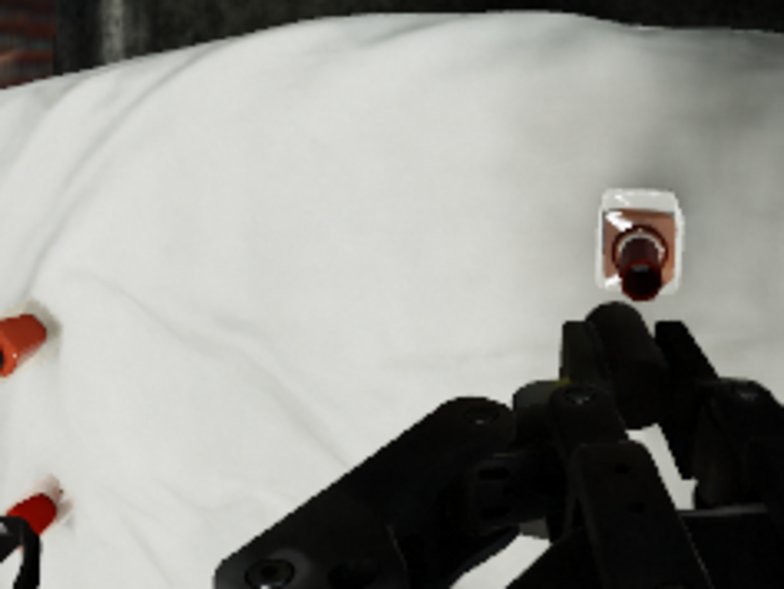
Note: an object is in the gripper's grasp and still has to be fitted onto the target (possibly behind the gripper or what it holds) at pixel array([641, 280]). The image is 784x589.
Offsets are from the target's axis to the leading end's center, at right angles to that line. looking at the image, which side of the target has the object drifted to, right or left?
left
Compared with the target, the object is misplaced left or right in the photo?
Left
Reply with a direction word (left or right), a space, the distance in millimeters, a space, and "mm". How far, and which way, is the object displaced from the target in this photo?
left 7.4 mm
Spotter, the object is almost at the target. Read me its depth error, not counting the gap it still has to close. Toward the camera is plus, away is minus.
-8.0 mm
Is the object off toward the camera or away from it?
away
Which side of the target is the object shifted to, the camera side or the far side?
The far side, 8.0 mm.
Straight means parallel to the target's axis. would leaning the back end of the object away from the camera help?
no
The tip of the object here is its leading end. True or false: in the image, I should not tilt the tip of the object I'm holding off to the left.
True
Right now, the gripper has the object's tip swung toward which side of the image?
Left
